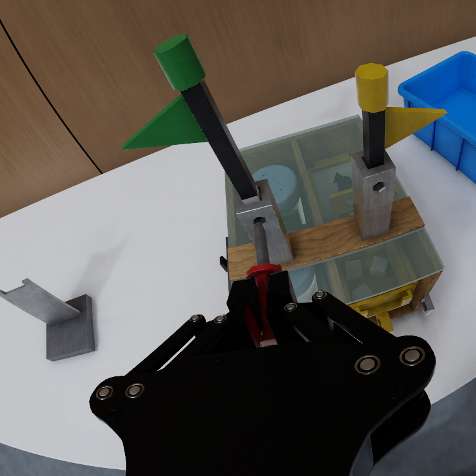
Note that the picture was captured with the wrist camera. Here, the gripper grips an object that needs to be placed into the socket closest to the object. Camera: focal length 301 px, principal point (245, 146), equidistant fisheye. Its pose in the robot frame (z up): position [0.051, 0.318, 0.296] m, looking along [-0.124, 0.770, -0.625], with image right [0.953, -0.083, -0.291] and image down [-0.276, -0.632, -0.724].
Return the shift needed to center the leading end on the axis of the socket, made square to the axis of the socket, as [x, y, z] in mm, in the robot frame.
[-1.7, 0.0, -14.0]

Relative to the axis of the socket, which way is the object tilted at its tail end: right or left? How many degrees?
1° left

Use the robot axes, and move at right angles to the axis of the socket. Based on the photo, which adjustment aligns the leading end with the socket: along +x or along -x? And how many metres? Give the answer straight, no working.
0.0017 m -x

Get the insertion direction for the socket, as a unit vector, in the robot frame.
[0.00, 1.00, 0.00]

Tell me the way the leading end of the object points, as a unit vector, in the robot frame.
[0.01, 1.00, 0.01]

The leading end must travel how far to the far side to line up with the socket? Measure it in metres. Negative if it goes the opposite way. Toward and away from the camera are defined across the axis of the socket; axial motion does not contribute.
0.0141

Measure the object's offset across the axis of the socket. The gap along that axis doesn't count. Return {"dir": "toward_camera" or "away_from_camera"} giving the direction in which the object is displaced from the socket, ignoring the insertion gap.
{"dir": "toward_camera"}
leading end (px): (258, 223)
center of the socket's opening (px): (259, 221)
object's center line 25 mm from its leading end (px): (263, 267)
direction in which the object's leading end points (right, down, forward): [-0.08, -0.64, 0.76]
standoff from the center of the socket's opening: 0.0112 m
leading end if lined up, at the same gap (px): (262, 238)
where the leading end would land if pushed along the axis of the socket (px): (255, 206)
